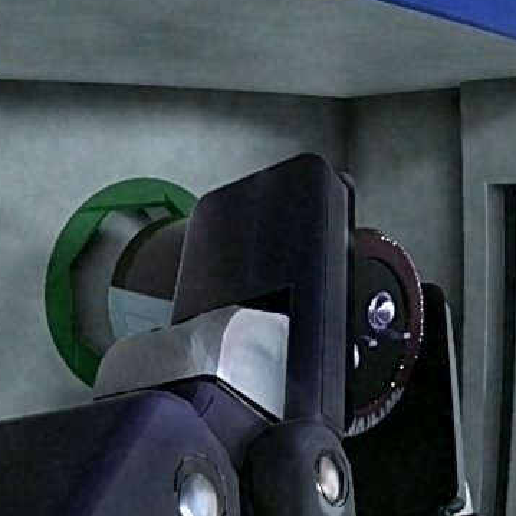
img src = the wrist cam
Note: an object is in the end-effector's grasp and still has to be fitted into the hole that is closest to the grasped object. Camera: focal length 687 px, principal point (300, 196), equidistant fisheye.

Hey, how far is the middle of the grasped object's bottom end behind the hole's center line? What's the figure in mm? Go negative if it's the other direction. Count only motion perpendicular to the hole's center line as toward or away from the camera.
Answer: +2
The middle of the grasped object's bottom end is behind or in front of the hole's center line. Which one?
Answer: behind
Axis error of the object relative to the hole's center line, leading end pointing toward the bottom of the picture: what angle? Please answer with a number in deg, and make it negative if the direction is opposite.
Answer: 0
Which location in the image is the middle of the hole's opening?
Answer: (146, 289)
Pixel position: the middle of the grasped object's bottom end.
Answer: (174, 295)
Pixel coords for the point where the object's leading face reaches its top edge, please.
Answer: (190, 217)
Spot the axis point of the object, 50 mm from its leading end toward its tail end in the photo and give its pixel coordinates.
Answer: (387, 339)
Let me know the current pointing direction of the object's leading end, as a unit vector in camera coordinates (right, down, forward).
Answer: [-0.72, -0.02, 0.70]
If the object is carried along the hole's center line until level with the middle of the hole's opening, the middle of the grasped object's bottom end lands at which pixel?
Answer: (153, 290)
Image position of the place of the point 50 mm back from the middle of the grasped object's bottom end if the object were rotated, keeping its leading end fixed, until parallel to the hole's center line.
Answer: (388, 336)
